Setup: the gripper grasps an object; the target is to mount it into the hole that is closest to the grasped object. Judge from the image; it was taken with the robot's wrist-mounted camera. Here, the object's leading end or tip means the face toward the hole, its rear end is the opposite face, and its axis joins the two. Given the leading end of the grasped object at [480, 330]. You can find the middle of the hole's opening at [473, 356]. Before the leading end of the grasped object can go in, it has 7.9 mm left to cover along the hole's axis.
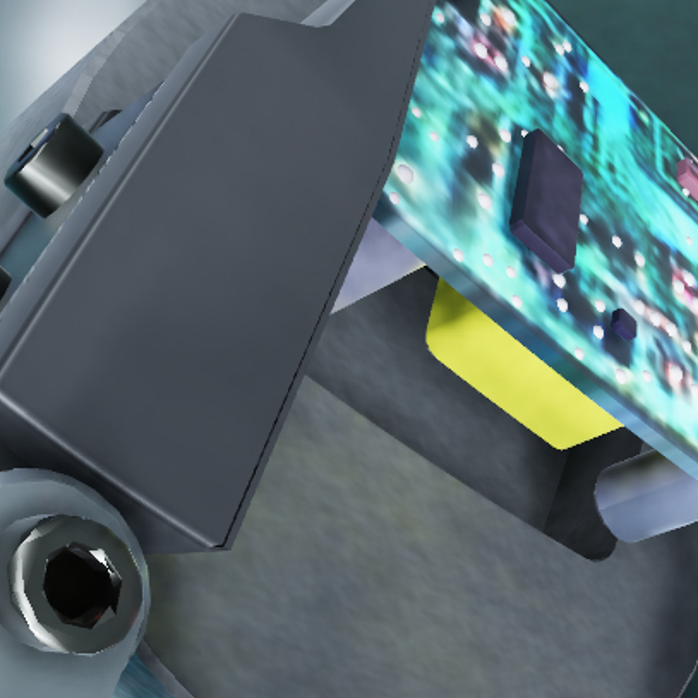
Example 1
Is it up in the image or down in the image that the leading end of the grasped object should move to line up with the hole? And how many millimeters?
2 mm down
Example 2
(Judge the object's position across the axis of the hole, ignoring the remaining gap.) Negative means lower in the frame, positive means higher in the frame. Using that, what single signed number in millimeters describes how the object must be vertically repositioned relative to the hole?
-2 mm
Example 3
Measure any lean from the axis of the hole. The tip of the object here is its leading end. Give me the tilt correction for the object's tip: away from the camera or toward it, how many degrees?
Away from the camera, 5°
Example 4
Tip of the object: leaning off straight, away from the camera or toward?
Toward
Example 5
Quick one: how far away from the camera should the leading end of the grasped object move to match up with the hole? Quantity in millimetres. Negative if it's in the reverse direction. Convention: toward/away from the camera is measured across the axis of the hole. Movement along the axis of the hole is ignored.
7
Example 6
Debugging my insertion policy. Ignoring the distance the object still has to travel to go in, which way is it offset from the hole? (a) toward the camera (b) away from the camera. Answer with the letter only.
a
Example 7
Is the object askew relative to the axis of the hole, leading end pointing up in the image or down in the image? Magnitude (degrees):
4 deg down
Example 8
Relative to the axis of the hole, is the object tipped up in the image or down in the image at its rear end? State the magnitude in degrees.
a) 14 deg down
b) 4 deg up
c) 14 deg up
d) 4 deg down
b
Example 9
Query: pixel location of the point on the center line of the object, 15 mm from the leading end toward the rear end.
[598, 272]
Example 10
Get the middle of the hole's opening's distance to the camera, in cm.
11.6 cm
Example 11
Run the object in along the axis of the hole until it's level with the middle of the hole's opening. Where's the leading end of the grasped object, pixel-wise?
[426, 349]
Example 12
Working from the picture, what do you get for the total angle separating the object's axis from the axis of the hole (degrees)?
7
